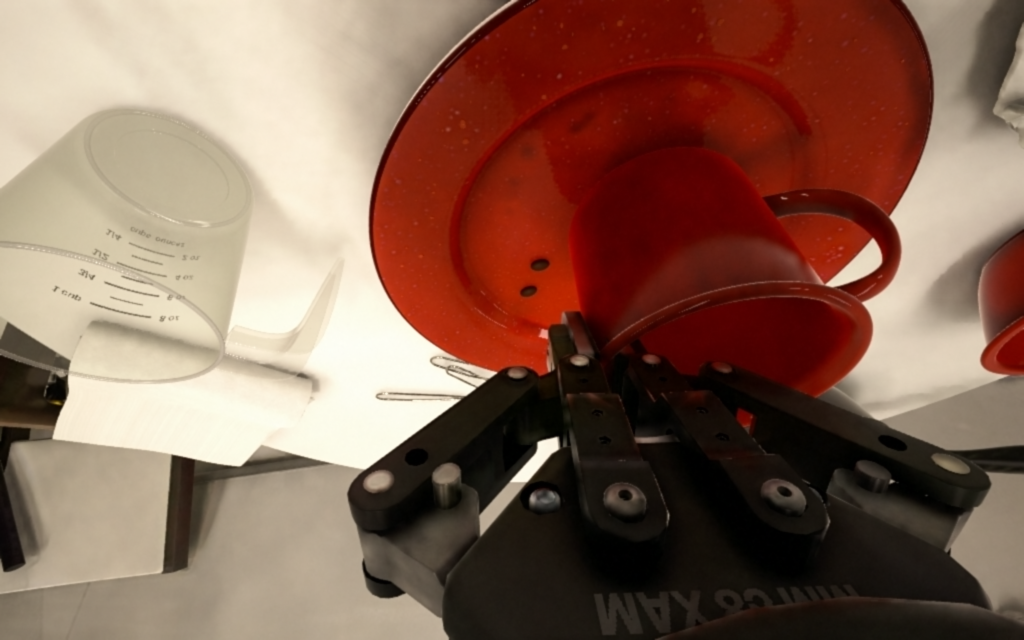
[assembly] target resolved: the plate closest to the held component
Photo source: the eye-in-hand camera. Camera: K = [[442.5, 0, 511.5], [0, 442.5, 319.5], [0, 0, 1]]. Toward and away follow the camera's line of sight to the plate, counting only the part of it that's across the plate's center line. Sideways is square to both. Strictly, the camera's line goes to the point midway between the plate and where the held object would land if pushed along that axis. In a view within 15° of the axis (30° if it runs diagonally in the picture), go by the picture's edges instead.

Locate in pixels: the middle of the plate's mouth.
(634, 244)
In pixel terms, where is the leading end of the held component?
(655, 226)
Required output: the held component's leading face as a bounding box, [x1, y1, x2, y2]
[569, 145, 747, 286]
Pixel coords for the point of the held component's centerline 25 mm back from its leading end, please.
(671, 265)
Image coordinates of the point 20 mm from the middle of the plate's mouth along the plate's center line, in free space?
(644, 274)
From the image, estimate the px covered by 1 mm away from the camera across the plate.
1.3
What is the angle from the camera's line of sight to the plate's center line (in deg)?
49 degrees
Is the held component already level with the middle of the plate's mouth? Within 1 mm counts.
no
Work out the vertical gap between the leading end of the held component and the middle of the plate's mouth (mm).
10.5 mm
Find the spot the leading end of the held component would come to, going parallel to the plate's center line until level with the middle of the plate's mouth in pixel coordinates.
(649, 211)
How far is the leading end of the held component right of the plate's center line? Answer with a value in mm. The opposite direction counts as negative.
11.8
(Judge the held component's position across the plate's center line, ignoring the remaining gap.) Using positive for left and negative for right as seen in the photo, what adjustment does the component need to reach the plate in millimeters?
+11.8 mm
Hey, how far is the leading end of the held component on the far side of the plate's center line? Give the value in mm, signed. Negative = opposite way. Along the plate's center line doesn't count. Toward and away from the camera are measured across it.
-18.2
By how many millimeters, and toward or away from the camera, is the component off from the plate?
18.2 mm toward the camera.
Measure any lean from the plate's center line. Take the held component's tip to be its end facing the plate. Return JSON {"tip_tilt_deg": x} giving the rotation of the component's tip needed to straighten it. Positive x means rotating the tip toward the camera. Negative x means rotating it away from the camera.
{"tip_tilt_deg": 4}
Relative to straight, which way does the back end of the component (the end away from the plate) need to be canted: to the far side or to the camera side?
Far side
